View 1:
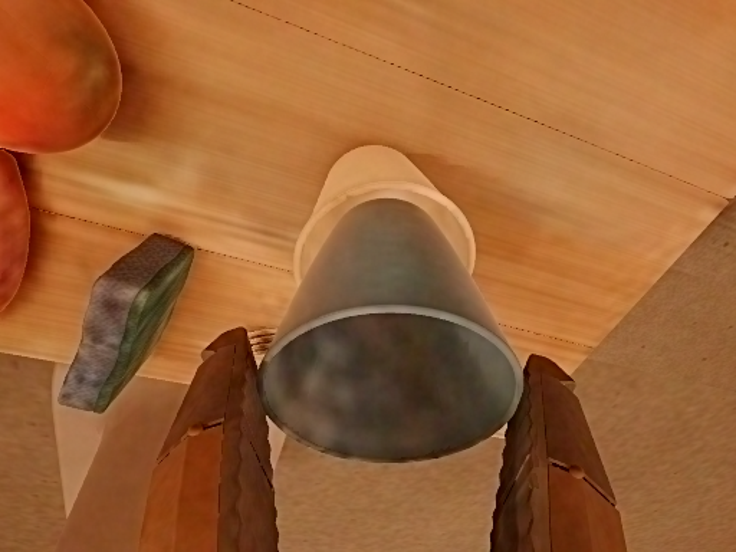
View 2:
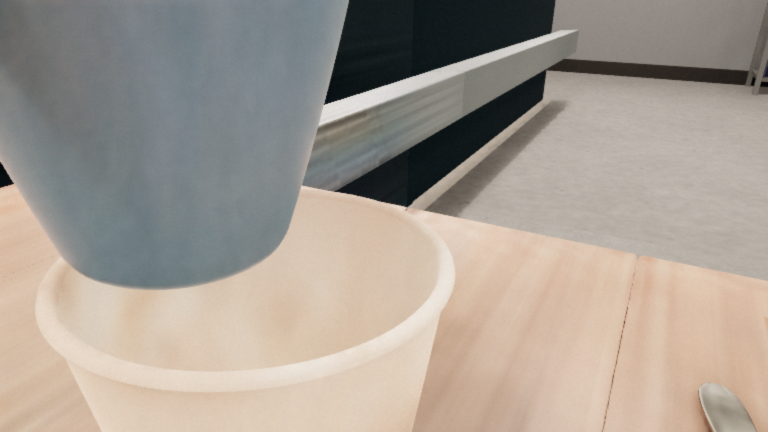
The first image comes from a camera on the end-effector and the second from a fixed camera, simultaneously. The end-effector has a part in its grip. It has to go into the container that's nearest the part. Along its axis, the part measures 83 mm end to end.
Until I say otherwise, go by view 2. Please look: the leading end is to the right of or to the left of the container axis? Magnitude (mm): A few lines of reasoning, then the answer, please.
Leading end at [181, 231], container at [259, 252]
Gap along the axis ≈ 4.4 mm
Pushed straight in, it lands at [183, 248]
Its miss has a component of 74.5 px left
Scale that way ≈ 4.49 px/mm
Offset = 74.5 / 4.49 = 16.6 mm
Answer: Left, 16.6 mm
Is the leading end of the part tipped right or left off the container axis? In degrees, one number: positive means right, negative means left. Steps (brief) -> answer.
Leading end at [181, 231]
30 mm back along its center line: [166, 104]
If it were straight, that would be at [162, 100]
The difference has a component of 4.7 px right
At about 5.18 px/mm, that's 4.7 / 5.18 = 0.9 mm
Its back end leans asin(0.9 / 30) = 2° that way, so its leading end points left
Answer: -2
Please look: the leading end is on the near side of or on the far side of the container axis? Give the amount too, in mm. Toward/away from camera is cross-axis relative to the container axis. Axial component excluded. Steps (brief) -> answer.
View 2: leading end at [181, 231], container at [259, 252]
View 1: leading end at [385, 242], container at [385, 269]
Let g be the gap along the axis, d the offset away from view 2's camera, and s the offset to the right in view 2
s ≈ -16.6 mm
In view 2 it looks 6.6 mm out along the axis: 0.9 g + 0.44 d + 0.03 s = 6.6
In view 1 it looks 2.3 mm across the axis (right is positive): 0.96 d + 0.27 s = 2.3
Solving: g = 4.4 mm, d = 7.1 mm
Answer: Far side, 7.1 mm
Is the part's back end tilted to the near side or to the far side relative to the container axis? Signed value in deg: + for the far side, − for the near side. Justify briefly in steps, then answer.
If it were straight, the part would be seen about 67° from end-on
It's seen about 60° from end-on
Its back end leans 67 - 60 = 7° to the near side, so its leading end points to the far side
Answer: -7
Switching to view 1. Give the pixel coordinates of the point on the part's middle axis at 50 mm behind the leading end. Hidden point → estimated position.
[387, 323]
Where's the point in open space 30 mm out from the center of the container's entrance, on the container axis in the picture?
[392, 309]
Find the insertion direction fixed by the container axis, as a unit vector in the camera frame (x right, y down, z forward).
[-0.07, -0.59, 0.81]
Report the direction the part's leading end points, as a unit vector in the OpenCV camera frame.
[0.02, -0.65, 0.76]
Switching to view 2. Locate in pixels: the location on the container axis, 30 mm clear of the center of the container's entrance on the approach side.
[248, 124]
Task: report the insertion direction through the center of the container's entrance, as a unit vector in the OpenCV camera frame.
[-0.02, 0.92, 0.39]
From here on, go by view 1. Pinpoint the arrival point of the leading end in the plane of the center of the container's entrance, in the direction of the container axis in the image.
[384, 237]
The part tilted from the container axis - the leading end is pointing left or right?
Right
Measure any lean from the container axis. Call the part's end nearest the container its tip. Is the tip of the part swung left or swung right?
It's swung right.
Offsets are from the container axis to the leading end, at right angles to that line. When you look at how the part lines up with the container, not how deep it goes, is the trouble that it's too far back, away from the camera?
No
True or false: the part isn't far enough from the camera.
True
